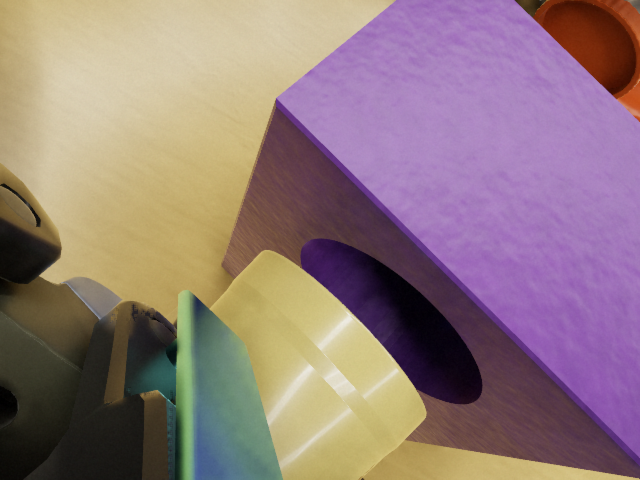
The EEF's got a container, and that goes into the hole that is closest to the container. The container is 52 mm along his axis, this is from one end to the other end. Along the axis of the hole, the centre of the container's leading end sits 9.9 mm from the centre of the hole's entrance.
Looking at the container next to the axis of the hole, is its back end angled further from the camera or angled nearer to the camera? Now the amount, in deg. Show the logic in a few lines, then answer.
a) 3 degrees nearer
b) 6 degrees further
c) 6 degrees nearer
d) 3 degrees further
Leading end at (339, 334)
10 mm back along its center line: (303, 370)
If it were straight, that would be at (306, 371)
The difference has a component of 1.1 px further from the camera
At about 1.0 px/mm, that's 1.1 / 1.0 = 1.1 mm
Its back end leans asin(1.1 / 10) = 6° that way, so its leading end points nearer to the camera
Answer: b

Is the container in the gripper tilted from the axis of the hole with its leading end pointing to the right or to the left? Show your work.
Leading end at (339, 334)
10 mm back along its center line: (303, 370)
If it were straight, that would be at (306, 371)
The difference has a component of 2.6 px to the left
At about 5.21 px/mm, that's 2.6 / 5.21 = 0.5 mm
Its back end leans asin(0.5 / 10) = 3° that way, so its leading end points to the right
Answer: Right

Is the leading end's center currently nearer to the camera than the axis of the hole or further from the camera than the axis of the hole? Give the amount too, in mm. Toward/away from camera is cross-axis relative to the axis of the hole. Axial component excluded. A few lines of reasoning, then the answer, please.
Leading end at (339, 334), hole at (383, 324)
Gap along the axis ≈ 9.9 mm
Pushed straight in, it lands at (371, 299)
Its miss has a component of 10.2 px nearer to the camera
Scale that way ≈ 1.63 px/mm
Offset = 10.2 / 1.63 = 6.3 mm
Answer: 6.3 mm nearer
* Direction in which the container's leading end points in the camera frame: [0.71, -0.66, 0.25]
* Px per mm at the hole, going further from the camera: 1.6
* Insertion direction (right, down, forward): [0.66, -0.65, 0.36]
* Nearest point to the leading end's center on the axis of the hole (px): (353, 358)
